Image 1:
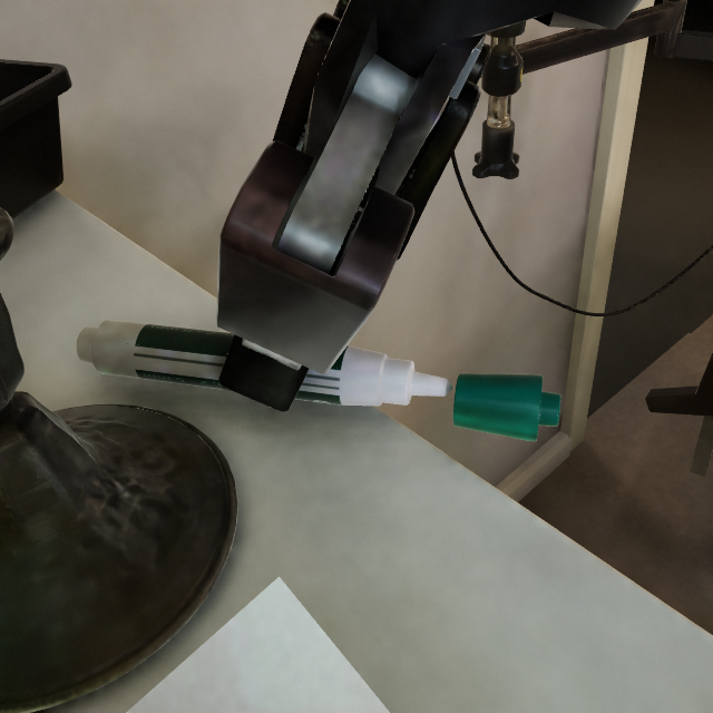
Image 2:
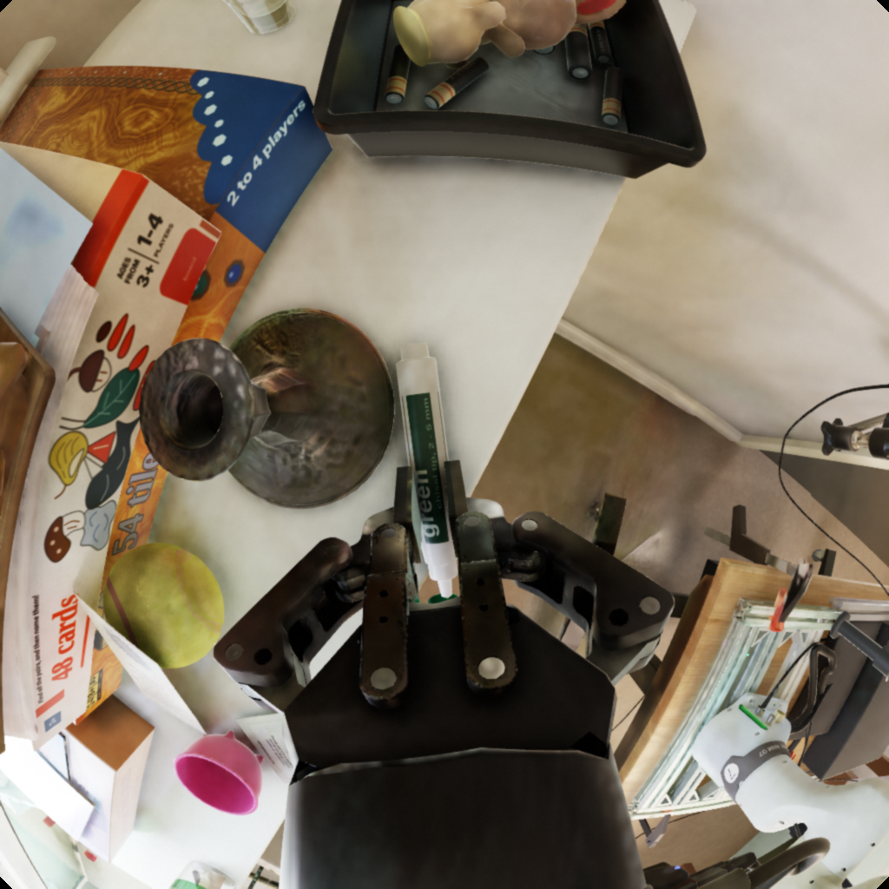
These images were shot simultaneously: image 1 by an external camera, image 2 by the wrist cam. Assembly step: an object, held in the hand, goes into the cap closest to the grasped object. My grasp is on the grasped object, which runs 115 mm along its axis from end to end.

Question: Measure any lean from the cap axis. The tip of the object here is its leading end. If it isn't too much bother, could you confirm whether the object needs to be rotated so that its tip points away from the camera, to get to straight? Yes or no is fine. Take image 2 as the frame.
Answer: No
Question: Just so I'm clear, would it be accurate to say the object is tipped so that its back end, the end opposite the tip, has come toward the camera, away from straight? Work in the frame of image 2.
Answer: Yes
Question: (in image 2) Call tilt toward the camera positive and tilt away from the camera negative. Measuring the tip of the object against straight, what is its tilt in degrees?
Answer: -2°
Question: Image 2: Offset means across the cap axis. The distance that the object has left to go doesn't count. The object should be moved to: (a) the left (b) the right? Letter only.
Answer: a
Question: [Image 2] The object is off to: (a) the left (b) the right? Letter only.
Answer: b
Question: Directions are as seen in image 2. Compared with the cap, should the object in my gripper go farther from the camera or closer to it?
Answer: It should go farther from the camera.
